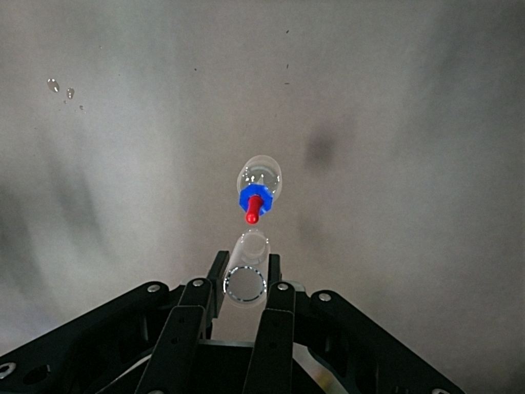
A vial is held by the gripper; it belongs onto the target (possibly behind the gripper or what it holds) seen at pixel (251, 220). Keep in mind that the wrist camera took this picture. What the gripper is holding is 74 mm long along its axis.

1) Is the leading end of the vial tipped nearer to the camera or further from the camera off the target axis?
Further
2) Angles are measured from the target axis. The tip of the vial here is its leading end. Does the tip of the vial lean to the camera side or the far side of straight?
It leans to the far side, by 13°.
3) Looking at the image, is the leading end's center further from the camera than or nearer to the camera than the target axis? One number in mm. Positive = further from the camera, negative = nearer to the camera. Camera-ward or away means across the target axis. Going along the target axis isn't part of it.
3.6
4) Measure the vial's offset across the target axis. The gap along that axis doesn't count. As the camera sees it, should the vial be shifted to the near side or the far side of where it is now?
the near side
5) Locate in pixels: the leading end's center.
(254, 240)
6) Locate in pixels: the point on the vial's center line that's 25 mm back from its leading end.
(252, 252)
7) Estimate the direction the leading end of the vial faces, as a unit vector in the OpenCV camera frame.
[0.04, -0.17, 0.98]
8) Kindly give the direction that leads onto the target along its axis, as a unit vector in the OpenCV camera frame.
[0.07, -0.39, 0.92]
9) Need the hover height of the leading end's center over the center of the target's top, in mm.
26.7
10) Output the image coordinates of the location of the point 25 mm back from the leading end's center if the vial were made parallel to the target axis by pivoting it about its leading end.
(251, 259)
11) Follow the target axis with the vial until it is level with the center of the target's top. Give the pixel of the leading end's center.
(257, 225)
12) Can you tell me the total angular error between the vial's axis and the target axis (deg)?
13
